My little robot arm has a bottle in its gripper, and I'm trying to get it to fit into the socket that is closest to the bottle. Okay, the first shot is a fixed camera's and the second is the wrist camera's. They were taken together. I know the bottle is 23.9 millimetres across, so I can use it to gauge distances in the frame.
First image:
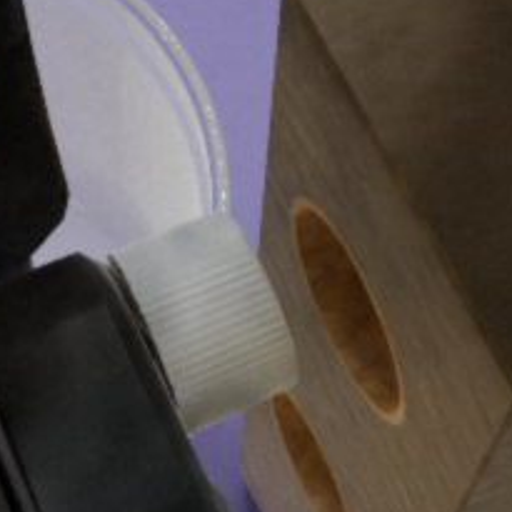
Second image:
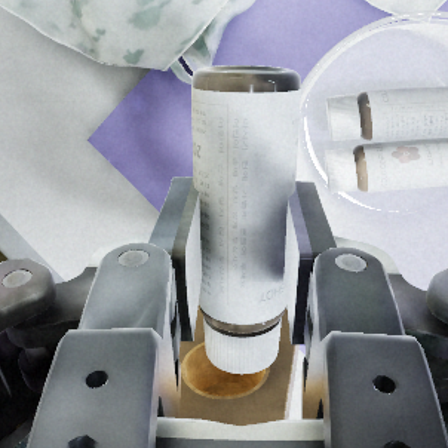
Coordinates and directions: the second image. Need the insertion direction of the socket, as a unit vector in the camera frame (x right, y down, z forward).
[0.01, 0.83, 0.56]
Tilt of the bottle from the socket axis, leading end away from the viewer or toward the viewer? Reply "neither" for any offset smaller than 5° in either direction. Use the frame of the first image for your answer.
neither
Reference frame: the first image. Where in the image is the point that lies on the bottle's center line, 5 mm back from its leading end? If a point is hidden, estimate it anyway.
[219, 313]
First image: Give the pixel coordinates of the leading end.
[260, 295]
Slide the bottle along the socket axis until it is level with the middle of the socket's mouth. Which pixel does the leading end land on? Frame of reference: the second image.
[242, 369]
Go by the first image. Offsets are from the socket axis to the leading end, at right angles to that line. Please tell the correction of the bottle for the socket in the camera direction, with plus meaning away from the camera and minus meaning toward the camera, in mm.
-1.1 mm
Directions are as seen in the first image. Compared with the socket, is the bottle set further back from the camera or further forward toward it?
Further back
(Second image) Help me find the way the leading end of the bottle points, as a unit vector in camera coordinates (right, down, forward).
[-0.01, 0.84, 0.54]
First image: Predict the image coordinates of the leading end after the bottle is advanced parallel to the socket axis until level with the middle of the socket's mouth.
[324, 267]
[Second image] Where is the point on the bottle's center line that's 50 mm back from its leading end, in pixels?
[244, 186]
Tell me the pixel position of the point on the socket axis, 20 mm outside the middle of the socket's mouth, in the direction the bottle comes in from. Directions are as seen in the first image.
[179, 385]
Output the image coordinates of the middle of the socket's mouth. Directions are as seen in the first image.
[345, 310]
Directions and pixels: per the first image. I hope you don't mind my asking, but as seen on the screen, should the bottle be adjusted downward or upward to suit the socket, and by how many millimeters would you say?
Downward, 5.3 mm
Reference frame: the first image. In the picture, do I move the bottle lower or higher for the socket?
Move it lower in the picture.
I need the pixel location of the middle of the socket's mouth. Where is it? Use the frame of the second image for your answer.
[225, 366]
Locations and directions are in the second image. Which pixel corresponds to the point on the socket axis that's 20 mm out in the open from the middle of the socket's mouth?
[222, 314]
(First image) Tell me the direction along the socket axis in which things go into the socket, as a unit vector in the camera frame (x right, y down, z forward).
[0.90, -0.38, 0.23]
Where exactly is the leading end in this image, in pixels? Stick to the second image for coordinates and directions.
[241, 350]
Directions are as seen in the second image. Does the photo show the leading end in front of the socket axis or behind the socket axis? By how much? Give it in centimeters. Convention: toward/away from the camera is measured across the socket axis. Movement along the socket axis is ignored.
In front, 0.17 cm
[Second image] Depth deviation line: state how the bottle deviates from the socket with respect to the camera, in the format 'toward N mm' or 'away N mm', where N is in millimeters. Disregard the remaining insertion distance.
toward 1.7 mm
